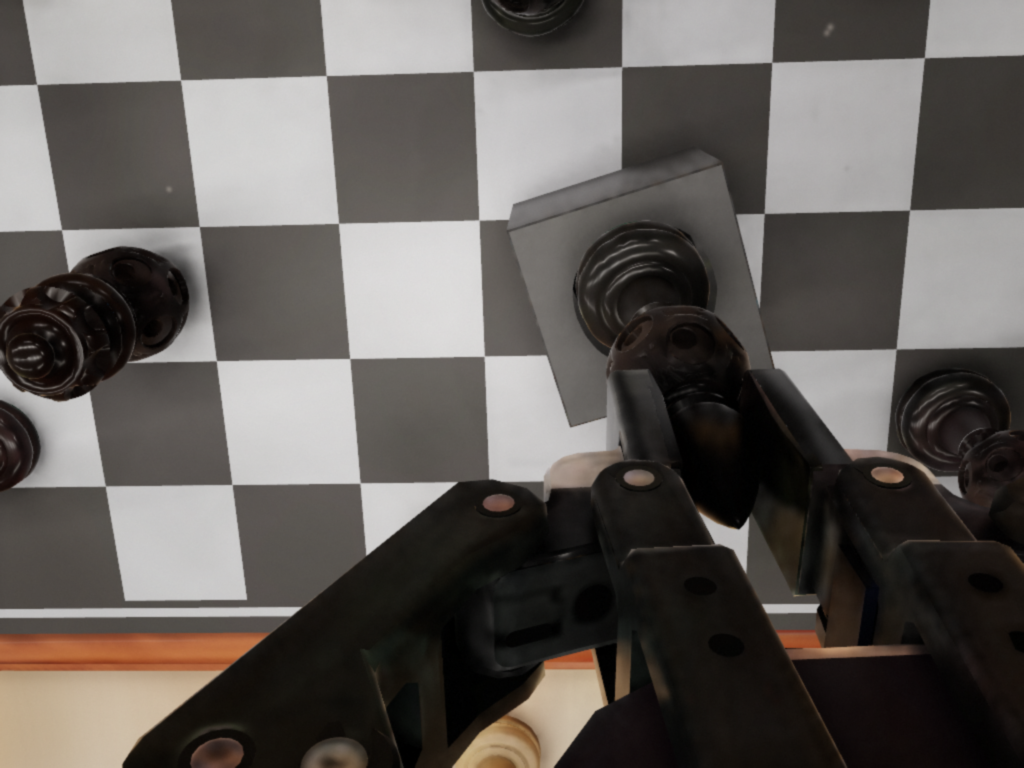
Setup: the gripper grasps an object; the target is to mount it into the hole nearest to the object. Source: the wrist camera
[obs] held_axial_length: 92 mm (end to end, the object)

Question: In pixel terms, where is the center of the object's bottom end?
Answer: (636, 279)
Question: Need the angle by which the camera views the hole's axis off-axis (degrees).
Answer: 13.9°
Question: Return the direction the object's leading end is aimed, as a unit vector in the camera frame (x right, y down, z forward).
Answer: [-0.04, -0.50, 0.87]
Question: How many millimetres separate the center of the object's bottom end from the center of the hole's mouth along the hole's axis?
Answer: Hard to tell from nearly end-on: about 0 to 24 mm. A side view would help.
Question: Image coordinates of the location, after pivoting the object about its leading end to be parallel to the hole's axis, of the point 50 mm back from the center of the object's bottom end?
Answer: (661, 337)
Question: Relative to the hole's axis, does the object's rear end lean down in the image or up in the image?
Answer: down
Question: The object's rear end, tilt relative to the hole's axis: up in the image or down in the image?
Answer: down
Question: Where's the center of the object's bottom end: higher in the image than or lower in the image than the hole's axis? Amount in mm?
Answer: higher, 4.8 mm
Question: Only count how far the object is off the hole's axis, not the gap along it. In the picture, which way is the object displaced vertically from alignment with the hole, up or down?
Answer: Up
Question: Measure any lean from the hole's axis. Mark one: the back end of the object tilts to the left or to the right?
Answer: right
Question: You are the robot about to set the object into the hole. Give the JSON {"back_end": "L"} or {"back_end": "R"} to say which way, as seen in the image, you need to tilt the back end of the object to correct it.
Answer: {"back_end": "L"}
